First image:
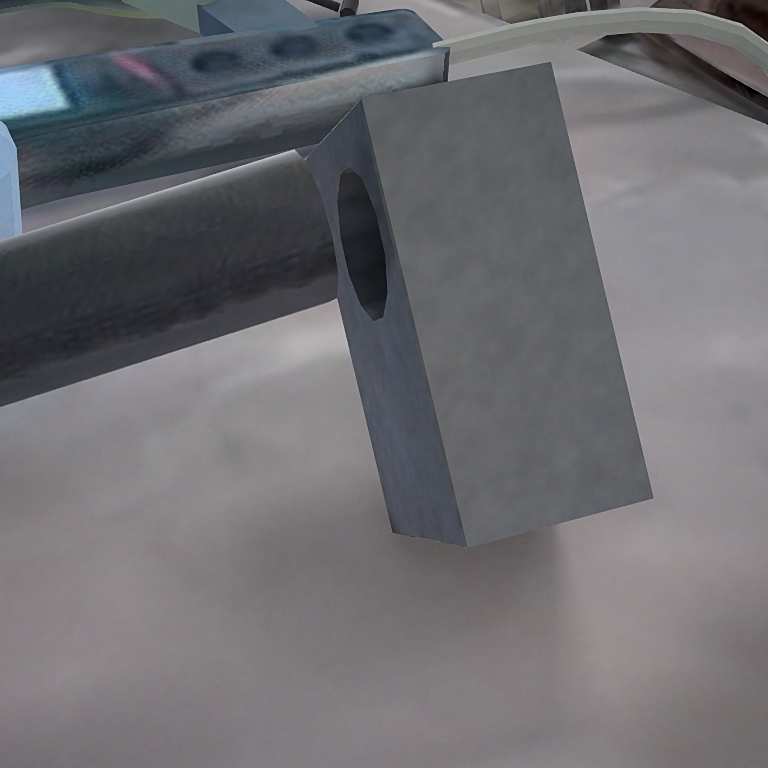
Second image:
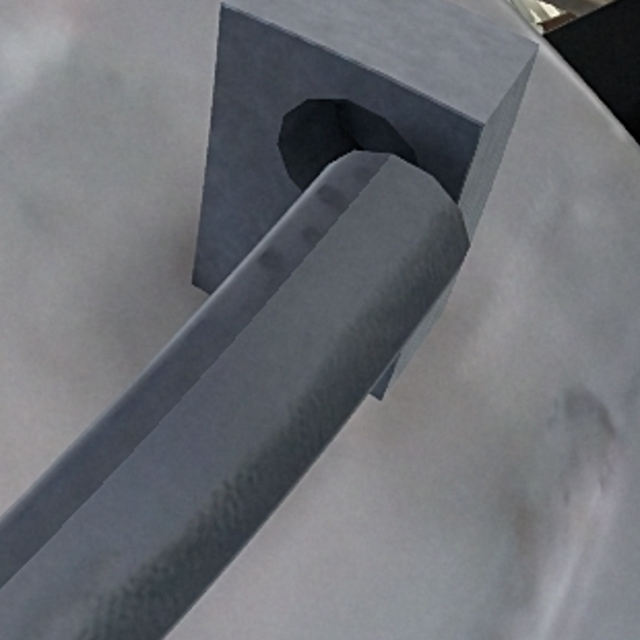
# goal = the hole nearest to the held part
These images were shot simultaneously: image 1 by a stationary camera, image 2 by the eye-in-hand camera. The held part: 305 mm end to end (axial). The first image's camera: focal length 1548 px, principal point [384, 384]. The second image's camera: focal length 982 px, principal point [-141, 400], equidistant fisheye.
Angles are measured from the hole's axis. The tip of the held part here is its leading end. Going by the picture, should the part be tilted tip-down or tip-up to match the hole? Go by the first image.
tip-down
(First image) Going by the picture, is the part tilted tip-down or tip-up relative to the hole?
tip-up
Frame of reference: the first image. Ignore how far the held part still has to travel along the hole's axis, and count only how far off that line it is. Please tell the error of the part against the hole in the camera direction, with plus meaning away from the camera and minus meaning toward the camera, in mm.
-17.7 mm
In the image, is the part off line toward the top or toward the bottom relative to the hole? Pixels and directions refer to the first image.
Toward the top
